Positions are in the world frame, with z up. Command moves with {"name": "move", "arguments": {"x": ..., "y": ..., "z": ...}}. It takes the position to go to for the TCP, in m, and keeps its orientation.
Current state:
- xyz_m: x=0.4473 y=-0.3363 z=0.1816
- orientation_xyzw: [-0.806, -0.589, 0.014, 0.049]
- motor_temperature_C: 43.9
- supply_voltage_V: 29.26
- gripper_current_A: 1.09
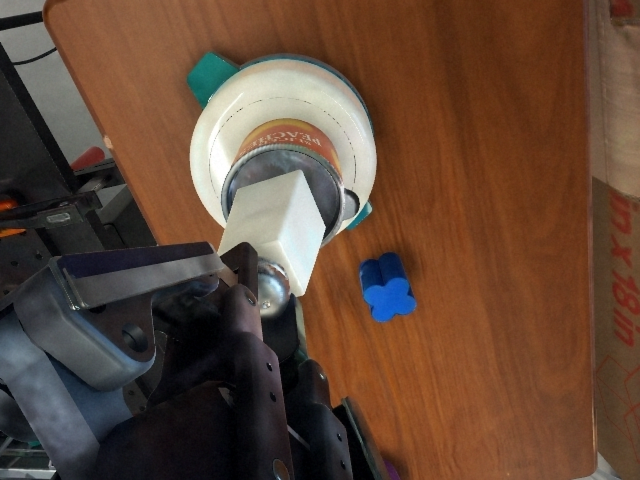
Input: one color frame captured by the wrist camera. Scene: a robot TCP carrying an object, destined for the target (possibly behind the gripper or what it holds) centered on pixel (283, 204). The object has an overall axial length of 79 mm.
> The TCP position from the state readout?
x=0.4473 y=-0.3363 z=0.1816
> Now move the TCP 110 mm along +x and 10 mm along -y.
{"name": "move", "arguments": {"x": 0.5573, "y": -0.3463, "z": 0.1816}}
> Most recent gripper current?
1.09 A
